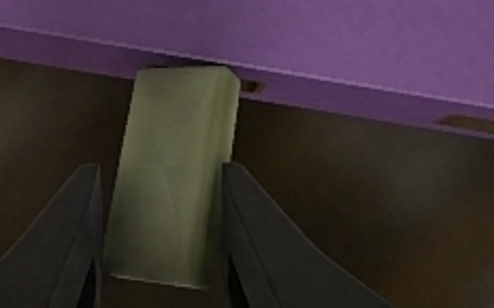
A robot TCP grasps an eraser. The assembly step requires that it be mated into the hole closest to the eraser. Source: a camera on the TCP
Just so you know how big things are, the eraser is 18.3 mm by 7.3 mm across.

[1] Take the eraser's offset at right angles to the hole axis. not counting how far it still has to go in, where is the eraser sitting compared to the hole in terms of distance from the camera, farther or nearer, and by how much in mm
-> nearer, 9.1 mm
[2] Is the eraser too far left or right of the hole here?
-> left
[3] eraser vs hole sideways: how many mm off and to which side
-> 3.1 mm, left
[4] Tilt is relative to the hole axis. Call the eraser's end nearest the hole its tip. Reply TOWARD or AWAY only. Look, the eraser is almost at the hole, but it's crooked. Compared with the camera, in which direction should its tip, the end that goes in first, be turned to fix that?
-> TOWARD
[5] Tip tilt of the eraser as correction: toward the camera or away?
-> As correction, the tip should be tilted 6° toward the camera.
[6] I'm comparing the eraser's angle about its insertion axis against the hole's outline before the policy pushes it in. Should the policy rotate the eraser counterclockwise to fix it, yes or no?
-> No.
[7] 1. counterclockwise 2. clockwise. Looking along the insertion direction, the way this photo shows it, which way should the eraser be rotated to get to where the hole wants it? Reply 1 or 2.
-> 2
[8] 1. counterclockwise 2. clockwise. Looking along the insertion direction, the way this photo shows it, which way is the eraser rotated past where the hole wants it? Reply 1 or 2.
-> 1
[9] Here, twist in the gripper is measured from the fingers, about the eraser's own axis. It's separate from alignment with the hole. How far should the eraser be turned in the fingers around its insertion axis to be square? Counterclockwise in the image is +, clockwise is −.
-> -28°
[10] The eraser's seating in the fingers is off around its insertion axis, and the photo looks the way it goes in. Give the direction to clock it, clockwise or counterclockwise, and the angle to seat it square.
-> clockwise, 28°
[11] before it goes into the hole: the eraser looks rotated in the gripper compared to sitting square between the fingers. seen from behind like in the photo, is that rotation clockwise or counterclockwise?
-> counterclockwise
